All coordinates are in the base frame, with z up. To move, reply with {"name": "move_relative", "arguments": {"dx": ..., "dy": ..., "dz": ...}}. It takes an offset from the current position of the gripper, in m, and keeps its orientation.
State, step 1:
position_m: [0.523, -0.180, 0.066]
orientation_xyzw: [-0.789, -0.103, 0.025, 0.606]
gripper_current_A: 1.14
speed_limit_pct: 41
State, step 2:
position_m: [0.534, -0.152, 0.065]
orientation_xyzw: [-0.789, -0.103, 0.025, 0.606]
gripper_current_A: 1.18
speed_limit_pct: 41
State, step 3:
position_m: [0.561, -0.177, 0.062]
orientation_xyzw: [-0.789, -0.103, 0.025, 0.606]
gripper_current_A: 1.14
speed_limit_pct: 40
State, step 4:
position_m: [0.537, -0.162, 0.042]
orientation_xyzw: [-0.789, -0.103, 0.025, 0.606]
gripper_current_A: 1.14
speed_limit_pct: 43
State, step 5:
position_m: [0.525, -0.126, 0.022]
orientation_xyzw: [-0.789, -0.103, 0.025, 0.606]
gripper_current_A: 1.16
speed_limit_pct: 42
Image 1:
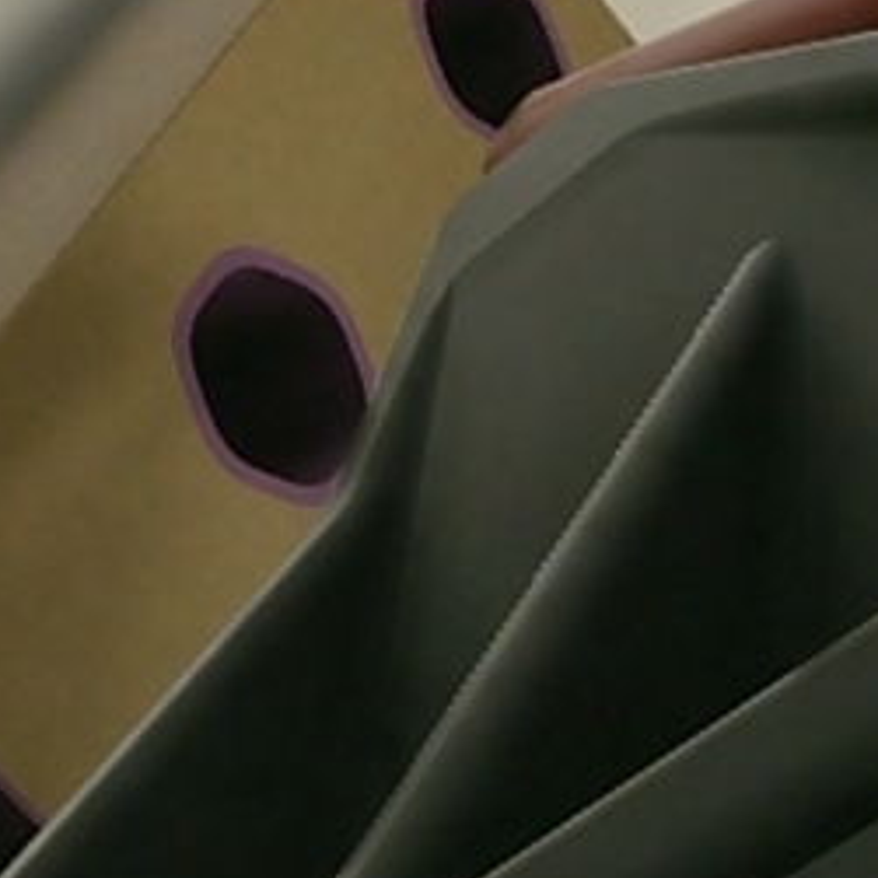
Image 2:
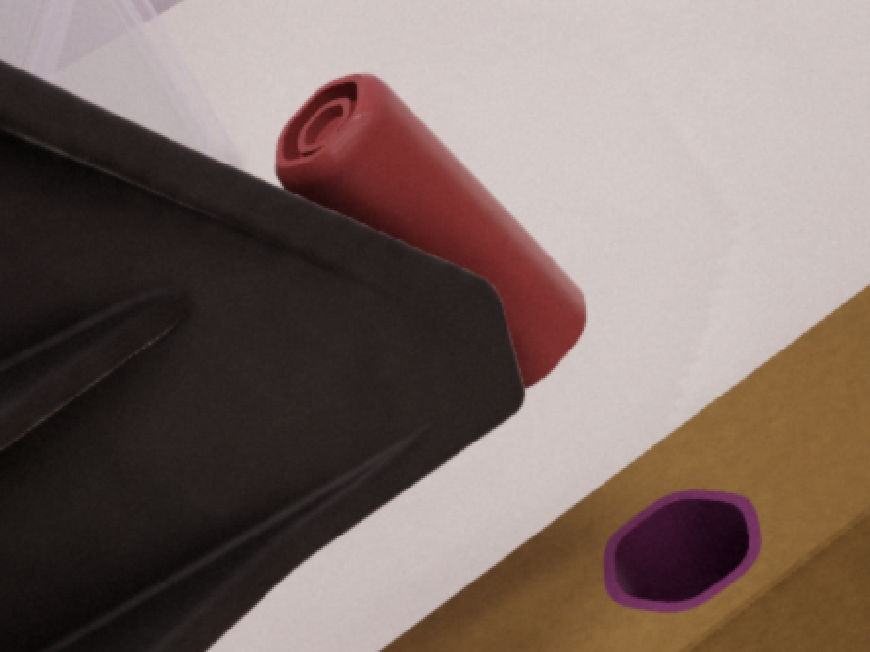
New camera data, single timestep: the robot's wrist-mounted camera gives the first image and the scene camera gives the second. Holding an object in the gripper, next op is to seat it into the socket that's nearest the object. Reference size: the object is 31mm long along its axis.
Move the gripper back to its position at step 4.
{"name": "move_relative", "arguments": {"dx": 0.012, "dy": -0.036, "dz": 0.020}}
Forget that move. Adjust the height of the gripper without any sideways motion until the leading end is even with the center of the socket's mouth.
{"name": "move_relative", "arguments": {"dx": 0.000, "dy": 0.000, "dz": -0.029}}
